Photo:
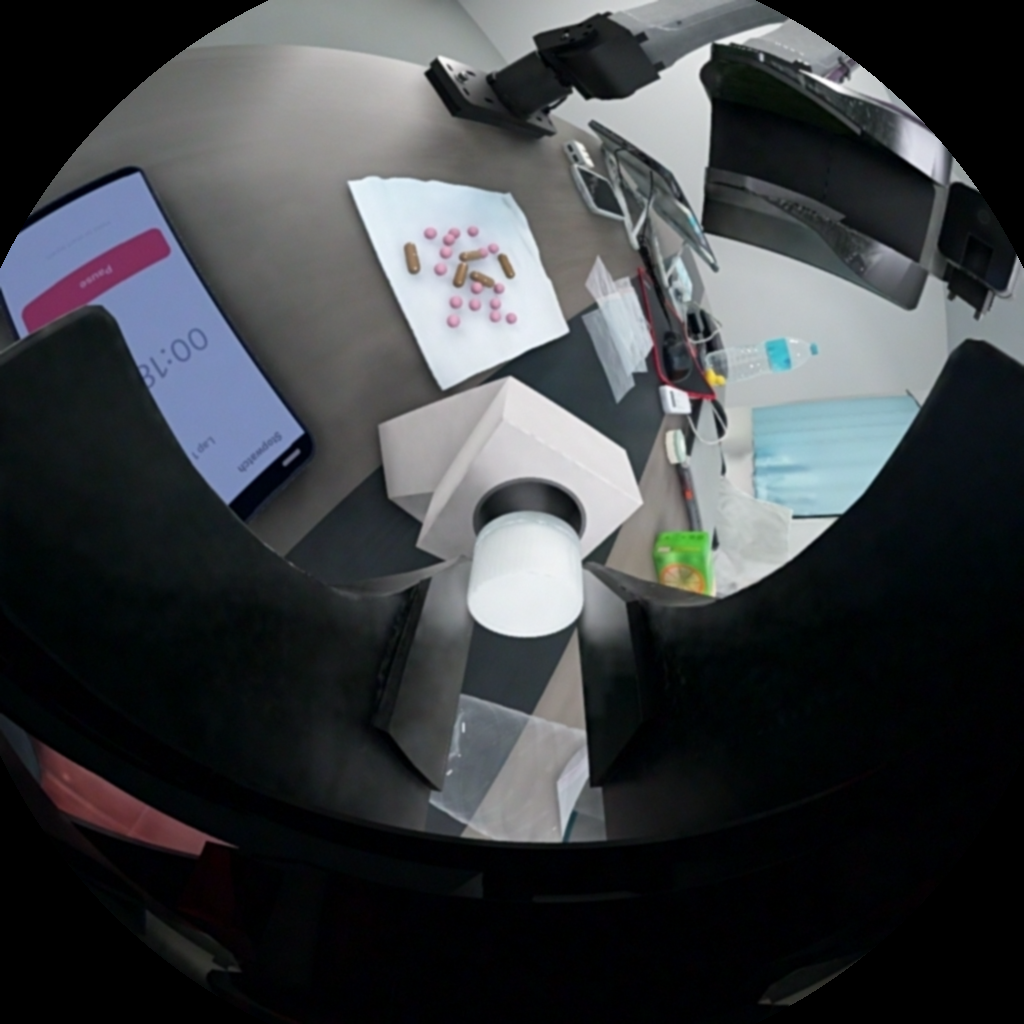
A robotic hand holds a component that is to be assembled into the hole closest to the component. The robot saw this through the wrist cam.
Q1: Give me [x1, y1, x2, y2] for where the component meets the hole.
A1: [400, 400, 630, 630]
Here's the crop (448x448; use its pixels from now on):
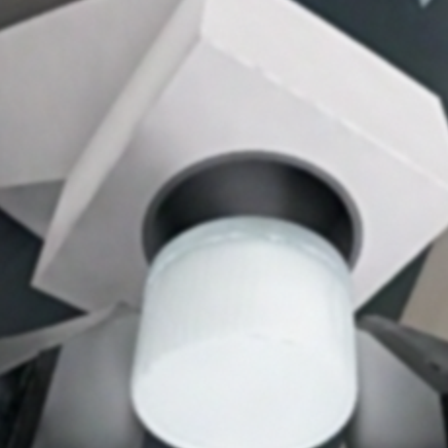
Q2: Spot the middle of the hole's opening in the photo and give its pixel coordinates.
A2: [251, 243]
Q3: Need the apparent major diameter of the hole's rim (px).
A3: 204 px
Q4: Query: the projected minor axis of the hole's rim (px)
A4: 154 px
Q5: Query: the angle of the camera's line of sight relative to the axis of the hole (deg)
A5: 41°
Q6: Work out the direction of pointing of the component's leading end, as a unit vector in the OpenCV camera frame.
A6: [0.06, -0.66, 0.75]
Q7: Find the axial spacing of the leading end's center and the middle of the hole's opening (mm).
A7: 8 mm
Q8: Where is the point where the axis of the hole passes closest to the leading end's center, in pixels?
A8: [250, 279]
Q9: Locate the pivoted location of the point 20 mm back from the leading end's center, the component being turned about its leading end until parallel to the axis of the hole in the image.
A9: [244, 399]
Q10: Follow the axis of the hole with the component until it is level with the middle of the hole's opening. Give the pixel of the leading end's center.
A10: [249, 258]
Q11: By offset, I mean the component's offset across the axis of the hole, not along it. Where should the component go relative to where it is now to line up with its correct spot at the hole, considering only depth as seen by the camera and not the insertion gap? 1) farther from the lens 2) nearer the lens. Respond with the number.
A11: 2
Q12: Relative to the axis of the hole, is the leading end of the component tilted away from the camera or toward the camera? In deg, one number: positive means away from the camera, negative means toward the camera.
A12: -2
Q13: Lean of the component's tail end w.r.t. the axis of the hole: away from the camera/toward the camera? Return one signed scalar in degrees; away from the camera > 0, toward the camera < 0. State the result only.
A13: 2
